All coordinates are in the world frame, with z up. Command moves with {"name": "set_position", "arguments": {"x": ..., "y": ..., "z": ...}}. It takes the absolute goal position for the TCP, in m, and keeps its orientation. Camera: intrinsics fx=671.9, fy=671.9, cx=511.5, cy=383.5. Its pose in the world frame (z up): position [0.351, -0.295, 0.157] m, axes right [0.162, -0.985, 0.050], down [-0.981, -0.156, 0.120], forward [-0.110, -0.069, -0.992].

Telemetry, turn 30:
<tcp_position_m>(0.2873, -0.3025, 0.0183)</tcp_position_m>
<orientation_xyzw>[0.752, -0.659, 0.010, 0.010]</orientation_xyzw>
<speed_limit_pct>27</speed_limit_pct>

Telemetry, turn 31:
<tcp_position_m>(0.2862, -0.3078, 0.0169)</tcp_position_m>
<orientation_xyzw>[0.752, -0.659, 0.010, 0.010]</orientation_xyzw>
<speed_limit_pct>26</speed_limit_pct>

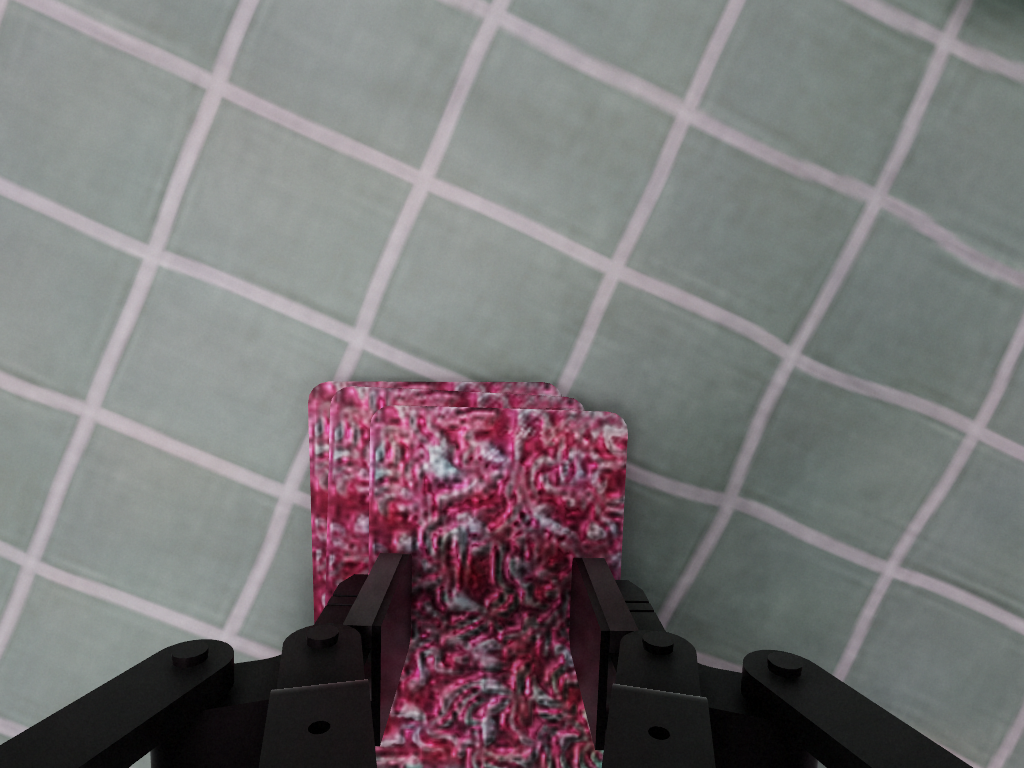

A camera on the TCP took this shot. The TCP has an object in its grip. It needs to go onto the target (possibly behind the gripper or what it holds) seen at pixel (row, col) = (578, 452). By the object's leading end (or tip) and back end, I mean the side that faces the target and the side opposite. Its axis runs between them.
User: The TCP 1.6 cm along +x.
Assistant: {"name": "set_position", "arguments": {"x": 0.3022, "y": -0.3078, "z": 0.0169}}
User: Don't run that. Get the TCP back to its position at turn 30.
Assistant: {"name": "set_position", "arguments": {"x": 0.2873, "y": -0.3025, "z": 0.0183}}
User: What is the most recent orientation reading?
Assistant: [0.752, -0.659, 0.010, 0.010]
